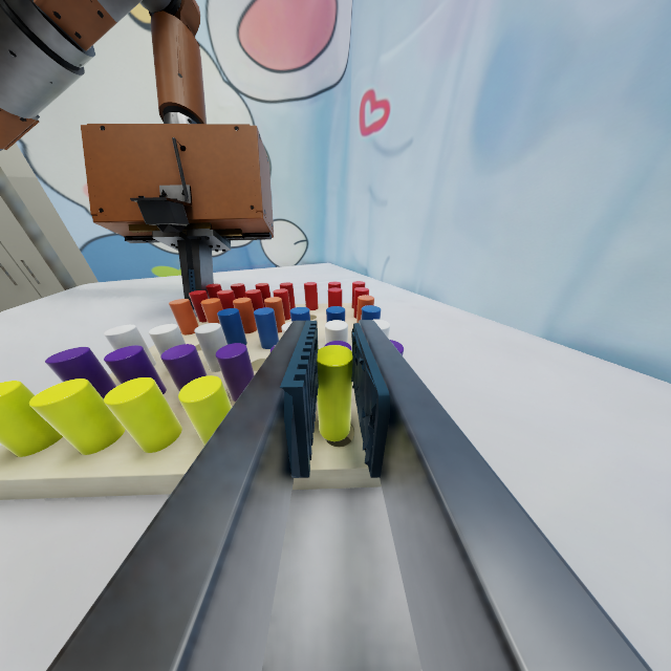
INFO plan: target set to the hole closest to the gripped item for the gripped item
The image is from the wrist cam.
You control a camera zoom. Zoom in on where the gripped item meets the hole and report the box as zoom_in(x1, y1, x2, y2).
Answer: zoom_in(260, 320, 400, 460)
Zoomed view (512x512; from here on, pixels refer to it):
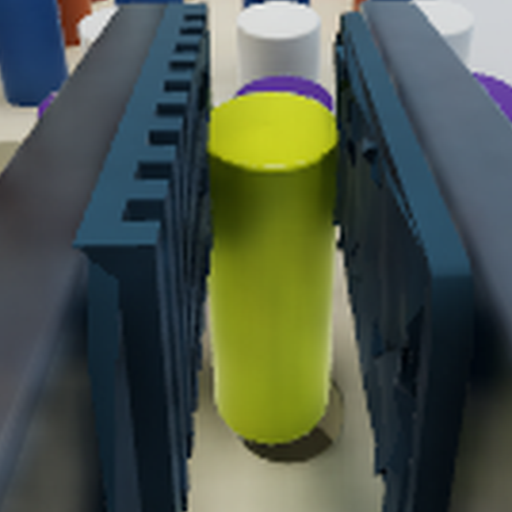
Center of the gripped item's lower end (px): (272, 393)
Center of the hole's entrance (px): (287, 407)
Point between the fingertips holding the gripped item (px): (268, 109)
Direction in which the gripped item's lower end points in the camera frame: [0.00, 0.89, 0.46]
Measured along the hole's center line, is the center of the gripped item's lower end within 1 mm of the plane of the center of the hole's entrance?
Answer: Yes
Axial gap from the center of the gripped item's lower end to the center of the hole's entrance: 0.4 mm
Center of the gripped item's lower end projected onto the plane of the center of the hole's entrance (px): (272, 395)
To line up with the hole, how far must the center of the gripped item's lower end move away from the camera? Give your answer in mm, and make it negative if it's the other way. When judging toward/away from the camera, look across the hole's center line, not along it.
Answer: -1.8
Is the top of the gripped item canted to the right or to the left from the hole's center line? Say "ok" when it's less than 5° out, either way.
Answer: ok
